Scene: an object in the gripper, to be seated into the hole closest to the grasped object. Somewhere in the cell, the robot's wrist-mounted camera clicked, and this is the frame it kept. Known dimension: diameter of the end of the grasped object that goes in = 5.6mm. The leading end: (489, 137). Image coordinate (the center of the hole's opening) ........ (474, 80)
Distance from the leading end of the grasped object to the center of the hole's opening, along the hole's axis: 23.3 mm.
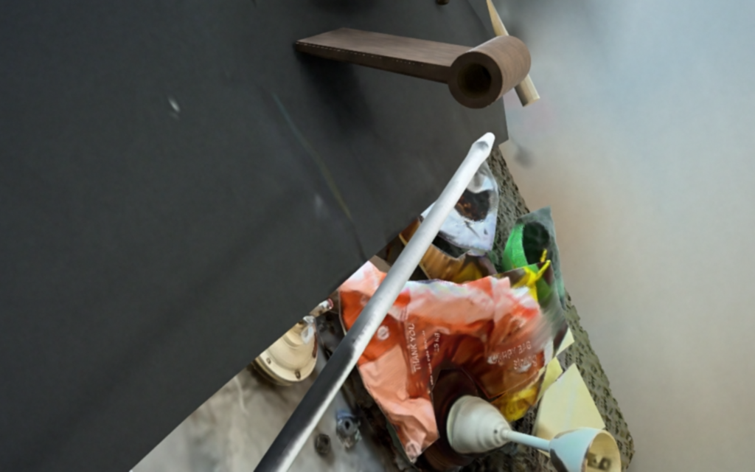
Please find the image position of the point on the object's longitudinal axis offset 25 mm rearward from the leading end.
(469, 167)

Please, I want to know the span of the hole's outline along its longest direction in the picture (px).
34

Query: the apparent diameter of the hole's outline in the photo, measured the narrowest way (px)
32

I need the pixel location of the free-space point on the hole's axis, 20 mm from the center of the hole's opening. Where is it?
(456, 91)

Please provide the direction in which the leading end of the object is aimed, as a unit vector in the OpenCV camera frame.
[0.32, -0.42, 0.85]

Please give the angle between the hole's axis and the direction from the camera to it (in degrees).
18

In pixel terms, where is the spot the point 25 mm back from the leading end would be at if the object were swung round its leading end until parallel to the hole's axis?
(465, 157)

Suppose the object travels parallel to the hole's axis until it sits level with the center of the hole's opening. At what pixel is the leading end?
(508, 121)

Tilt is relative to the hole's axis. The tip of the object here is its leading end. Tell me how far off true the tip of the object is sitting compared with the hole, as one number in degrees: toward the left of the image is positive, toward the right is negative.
3°

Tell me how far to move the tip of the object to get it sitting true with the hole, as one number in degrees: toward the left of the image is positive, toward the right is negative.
-3°

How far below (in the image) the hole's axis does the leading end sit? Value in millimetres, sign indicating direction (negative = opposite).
12.2

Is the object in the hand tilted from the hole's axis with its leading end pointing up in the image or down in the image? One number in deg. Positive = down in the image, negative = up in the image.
-6

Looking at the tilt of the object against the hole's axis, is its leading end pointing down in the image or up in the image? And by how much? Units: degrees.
6 degrees up
